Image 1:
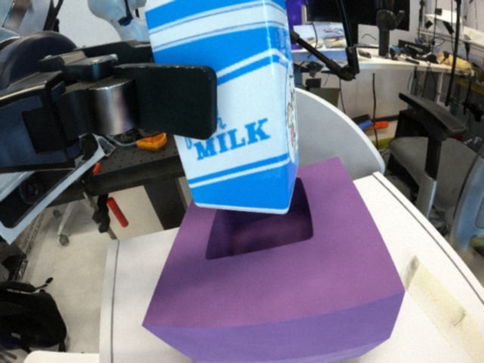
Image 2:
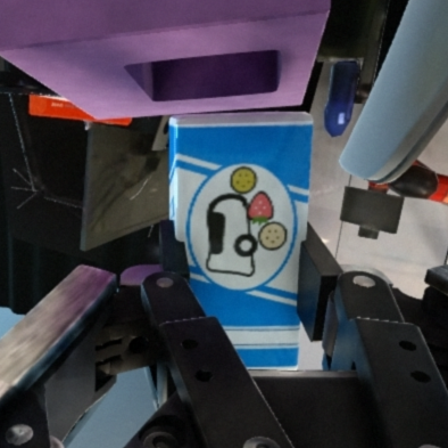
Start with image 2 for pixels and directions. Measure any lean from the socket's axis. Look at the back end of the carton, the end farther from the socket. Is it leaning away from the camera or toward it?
Away
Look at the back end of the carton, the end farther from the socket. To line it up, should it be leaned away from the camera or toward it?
Toward it
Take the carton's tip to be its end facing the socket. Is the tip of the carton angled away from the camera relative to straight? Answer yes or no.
no
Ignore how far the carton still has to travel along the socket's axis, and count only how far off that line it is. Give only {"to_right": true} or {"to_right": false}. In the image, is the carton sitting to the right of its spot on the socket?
{"to_right": true}
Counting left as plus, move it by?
7.8 mm
